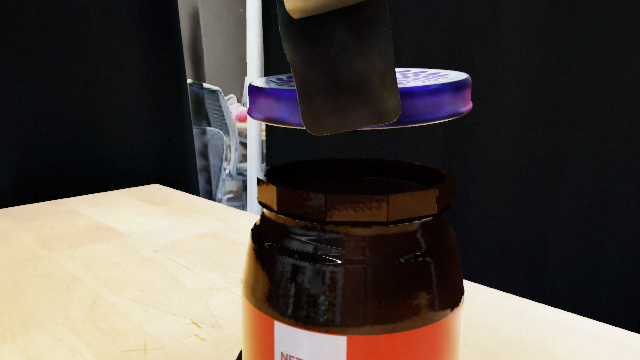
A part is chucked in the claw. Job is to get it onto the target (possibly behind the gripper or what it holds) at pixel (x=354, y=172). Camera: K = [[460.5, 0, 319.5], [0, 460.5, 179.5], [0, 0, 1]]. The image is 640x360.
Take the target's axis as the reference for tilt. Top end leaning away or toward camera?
toward
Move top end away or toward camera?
away
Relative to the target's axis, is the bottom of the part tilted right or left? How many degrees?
Right, 2°
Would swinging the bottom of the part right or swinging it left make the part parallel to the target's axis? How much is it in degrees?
Left, 2°
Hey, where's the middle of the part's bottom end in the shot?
(357, 108)
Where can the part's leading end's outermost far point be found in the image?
(357, 94)
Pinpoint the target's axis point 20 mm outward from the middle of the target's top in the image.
(355, 107)
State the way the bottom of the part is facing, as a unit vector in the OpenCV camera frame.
[0.04, 0.95, 0.30]
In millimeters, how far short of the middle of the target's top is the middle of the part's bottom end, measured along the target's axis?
20 mm
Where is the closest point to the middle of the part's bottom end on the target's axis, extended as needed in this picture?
(355, 108)
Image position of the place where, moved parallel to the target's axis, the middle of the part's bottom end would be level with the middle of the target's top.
(356, 172)
